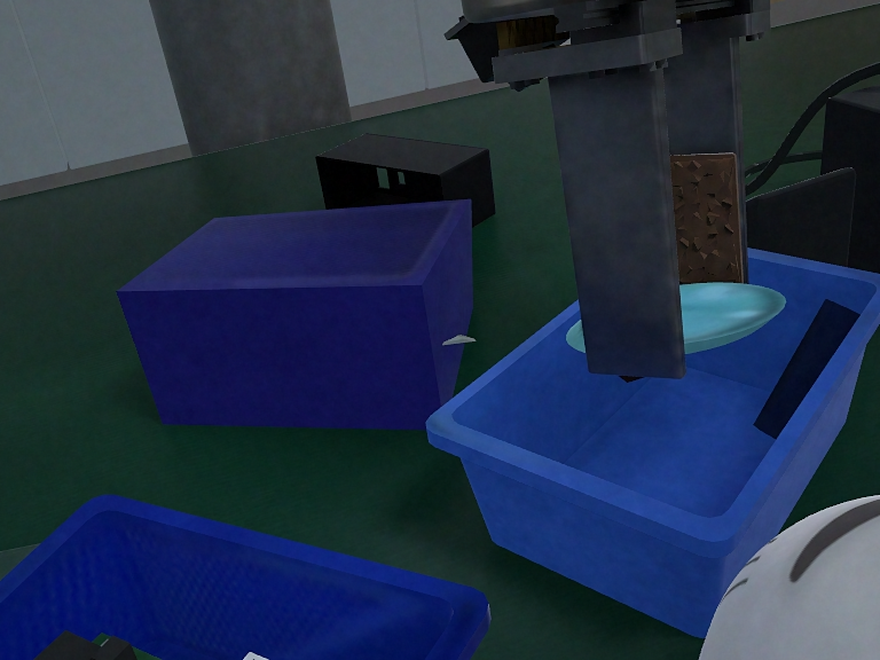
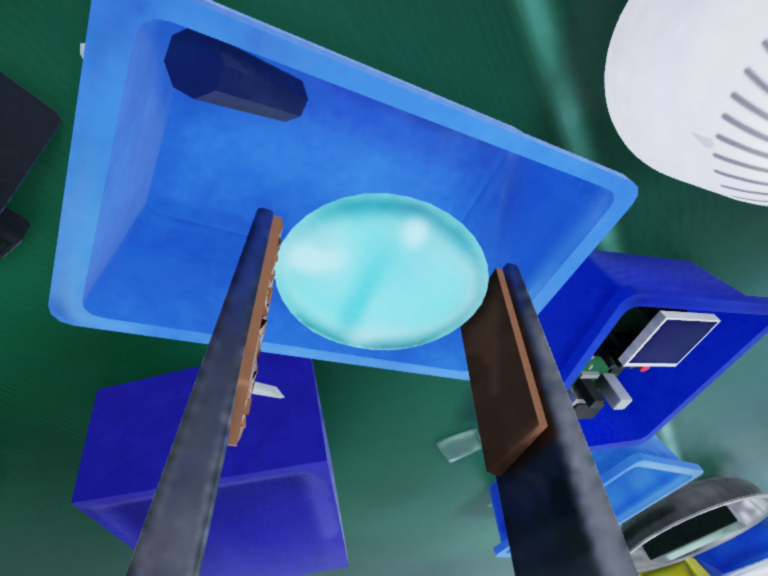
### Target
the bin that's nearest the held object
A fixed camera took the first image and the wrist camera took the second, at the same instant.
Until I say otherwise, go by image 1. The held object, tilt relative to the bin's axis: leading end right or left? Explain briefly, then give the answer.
Leading end at (667, 324)
10 mm back along its center line: (663, 293)
If it were straight, that would be at (667, 295)
The difference has a component of 3.4 px left
At about 3.46 px/mm, that's 3.4 / 3.46 = 1.0 mm
Its back end leans asin(1.0 / 10) = 6° that way, so its leading end points right
Answer: Right

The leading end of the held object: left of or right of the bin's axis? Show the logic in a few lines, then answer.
Leading end at (667, 324), bin at (684, 349)
Gap along the axis ≈ 9.6 mm
Pushed straight in, it lands at (667, 351)
Its miss has a component of 17.0 px left
Scale that way ≈ 3.36 px/mm
Offset = 17.0 / 3.36 = 5.1 mm
Answer: Left

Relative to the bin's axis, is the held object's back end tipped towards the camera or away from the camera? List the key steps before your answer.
Leading end at (667, 324)
10 mm back along its center line: (663, 293)
If it were straight, that would be at (667, 295)
The difference has a component of 2.9 px away from the camera
At about 1.57 px/mm, that's 2.9 / 1.57 = 1.8 mm
Its back end leans asin(1.8 / 10) = 10° that way, so its leading end points towards the camera
Answer: Away

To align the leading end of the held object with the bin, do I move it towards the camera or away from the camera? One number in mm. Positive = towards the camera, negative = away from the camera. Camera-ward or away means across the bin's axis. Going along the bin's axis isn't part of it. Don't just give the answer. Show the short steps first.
Image 1: leading end at (667, 324), bin at (684, 349)
Image 2: leading end at (380, 285), bin at (368, 250)
Let g be the gap along the axis, d the offset away from image 1's camera, and s the offset to the right in image 1
s ≈ -5.0 mm
In image 1 it looks 7.6 mm out along the axis: 0.85 g + 0.52 d + 0.01 s = 7.6
In image 2 it looks 0.0 mm across the axis (right is positive): -0.97 d + 0.23 s = 0.0
Solving: g = 9.7 mm, d = -1.2 mm
Answer: -1.2
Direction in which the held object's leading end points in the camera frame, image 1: [0.18, 0.94, 0.29]
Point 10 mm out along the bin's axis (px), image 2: (376, 272)
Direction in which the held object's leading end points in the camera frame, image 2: [-0.04, -0.74, 0.67]
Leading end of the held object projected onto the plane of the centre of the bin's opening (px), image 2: (373, 263)
